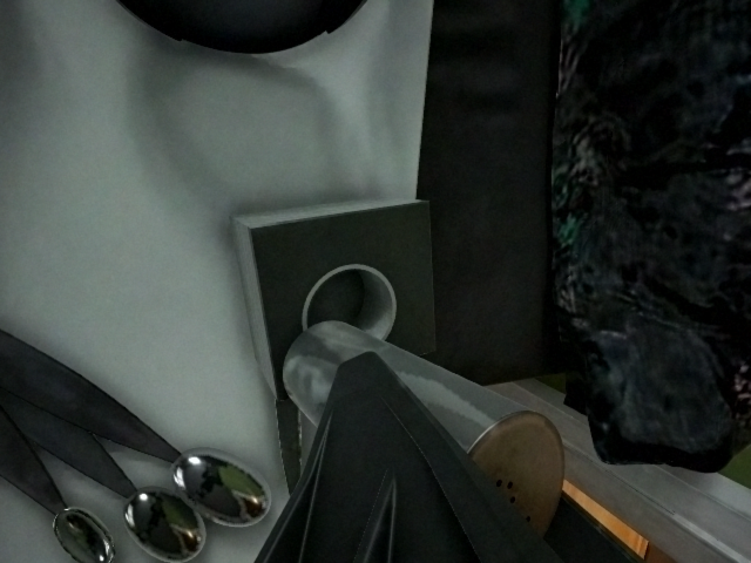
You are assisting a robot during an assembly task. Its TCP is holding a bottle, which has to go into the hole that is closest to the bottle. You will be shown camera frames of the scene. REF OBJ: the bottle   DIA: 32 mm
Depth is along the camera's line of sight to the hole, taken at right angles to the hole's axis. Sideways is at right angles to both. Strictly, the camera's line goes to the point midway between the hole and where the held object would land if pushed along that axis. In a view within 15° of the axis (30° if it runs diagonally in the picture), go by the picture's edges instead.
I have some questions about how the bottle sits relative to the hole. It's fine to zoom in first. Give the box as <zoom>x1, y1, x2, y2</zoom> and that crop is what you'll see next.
<zoom>190, 113, 640, 563</zoom>
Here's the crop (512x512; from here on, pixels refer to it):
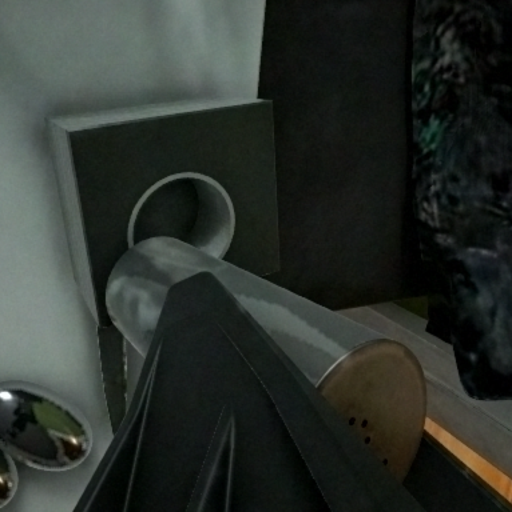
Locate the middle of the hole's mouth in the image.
(184, 229)
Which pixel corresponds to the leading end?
(157, 288)
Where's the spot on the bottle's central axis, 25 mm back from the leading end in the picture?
(197, 318)
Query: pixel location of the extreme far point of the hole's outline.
(215, 260)
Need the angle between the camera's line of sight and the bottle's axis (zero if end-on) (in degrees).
31°
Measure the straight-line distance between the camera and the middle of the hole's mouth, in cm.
14.3 cm
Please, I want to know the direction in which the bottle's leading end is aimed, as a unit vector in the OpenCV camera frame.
[-0.51, -0.12, 0.85]
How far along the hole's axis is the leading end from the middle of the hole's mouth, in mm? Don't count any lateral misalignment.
2.6 mm
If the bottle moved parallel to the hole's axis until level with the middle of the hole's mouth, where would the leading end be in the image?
(154, 285)
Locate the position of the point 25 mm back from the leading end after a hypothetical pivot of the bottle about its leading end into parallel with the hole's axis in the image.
(192, 327)
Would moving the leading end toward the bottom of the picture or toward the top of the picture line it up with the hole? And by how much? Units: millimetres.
Up, 18.6 mm
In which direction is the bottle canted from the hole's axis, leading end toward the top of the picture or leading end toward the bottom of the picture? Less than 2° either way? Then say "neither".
Down
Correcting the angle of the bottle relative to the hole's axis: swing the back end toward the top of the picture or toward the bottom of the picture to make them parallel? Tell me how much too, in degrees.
Down, 6°
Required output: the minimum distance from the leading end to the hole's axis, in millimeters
19.4 mm
